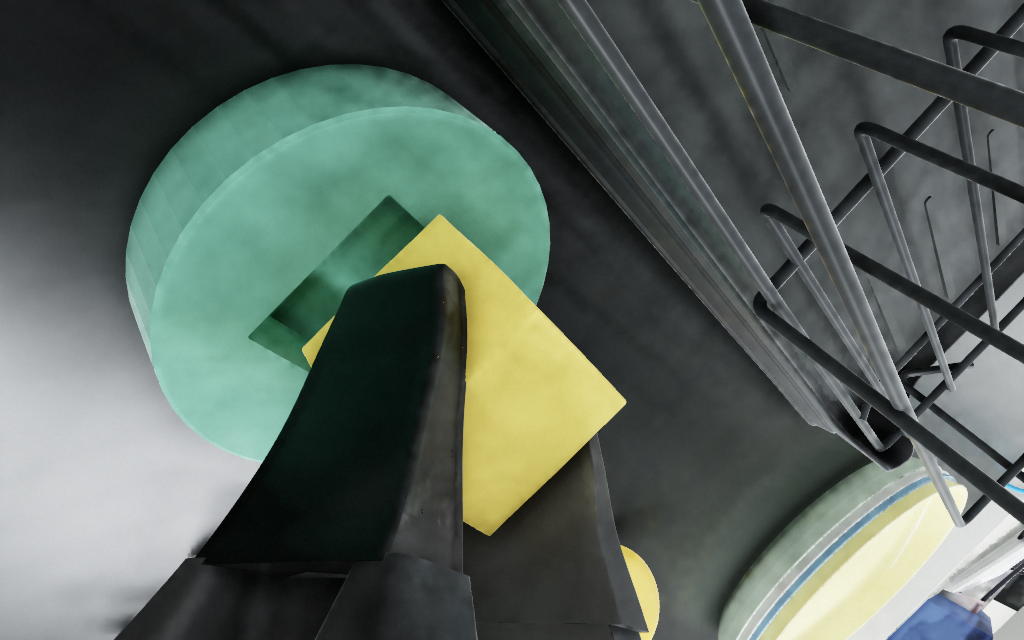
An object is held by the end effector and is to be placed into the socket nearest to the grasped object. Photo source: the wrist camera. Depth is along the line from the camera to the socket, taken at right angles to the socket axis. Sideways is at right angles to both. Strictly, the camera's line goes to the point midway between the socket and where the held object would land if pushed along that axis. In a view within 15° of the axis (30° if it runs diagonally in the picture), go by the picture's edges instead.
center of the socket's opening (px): (378, 310)
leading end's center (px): (423, 325)
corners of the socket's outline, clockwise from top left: (387, 193), (488, 286), (369, 405), (246, 337)
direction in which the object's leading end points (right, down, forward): [-0.51, -0.52, 0.68]
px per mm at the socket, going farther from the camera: 3.8
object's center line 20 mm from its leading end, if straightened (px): (474, 389)
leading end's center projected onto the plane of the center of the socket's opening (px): (406, 304)
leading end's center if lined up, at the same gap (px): (394, 331)
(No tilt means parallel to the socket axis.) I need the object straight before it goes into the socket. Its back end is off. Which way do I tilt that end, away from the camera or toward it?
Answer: Away from the camera.
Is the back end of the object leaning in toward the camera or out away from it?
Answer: toward
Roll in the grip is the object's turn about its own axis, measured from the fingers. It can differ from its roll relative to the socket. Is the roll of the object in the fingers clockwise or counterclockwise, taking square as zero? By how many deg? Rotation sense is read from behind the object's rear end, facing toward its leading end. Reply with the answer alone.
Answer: 4.3 degrees clockwise
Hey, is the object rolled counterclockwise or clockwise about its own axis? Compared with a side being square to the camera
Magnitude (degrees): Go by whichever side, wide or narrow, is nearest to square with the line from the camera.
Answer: 8.3 degrees counterclockwise
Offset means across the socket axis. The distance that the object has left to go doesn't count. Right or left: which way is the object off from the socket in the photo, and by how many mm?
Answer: Right, 5.2 mm
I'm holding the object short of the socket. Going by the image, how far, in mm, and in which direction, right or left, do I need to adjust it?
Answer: 5.2 mm, left
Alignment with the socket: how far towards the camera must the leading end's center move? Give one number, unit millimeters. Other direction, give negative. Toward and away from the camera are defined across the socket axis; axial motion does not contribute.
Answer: 3.4
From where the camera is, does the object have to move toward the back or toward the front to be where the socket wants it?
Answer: front
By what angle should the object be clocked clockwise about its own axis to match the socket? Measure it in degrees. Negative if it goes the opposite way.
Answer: -1.5
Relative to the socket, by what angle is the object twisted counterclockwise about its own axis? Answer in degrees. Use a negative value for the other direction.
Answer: -1.5
